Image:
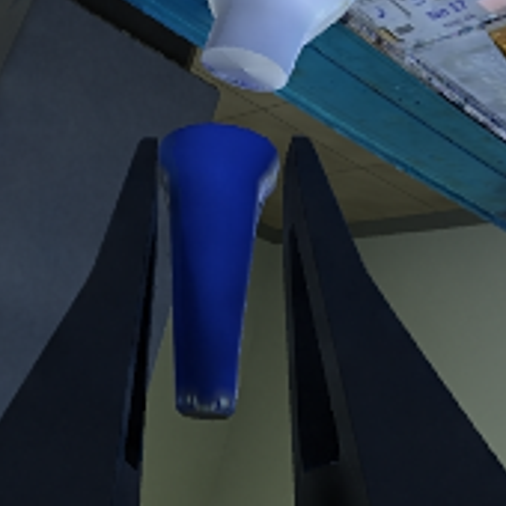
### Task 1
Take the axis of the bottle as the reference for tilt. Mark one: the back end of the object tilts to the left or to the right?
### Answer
right

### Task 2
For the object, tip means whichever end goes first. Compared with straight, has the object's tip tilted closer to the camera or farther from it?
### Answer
Farther from the camera.

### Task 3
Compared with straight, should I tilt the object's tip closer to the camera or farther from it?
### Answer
Closer to the camera.

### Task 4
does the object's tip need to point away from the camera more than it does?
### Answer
no
